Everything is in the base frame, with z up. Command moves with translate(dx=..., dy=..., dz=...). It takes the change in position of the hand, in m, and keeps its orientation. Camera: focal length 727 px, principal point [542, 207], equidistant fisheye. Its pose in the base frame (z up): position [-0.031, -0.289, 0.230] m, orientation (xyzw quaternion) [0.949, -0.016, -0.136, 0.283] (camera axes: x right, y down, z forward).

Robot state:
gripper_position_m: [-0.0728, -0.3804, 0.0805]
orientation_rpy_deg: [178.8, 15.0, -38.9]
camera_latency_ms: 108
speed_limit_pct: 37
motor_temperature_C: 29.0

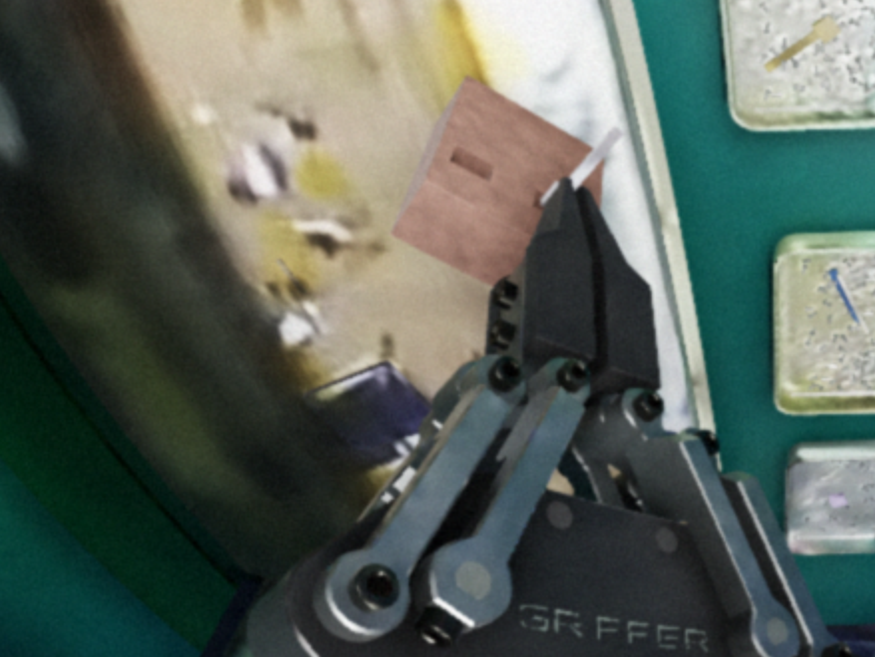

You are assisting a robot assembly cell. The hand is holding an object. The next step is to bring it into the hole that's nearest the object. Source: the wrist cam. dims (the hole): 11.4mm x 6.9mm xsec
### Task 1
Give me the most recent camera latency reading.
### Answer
108 ms
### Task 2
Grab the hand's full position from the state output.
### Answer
[-0.0728, -0.3804, 0.0805]
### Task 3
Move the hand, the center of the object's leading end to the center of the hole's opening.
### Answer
translate(dx=-0.0016, dy=-0.0035, dz=-0.0053)
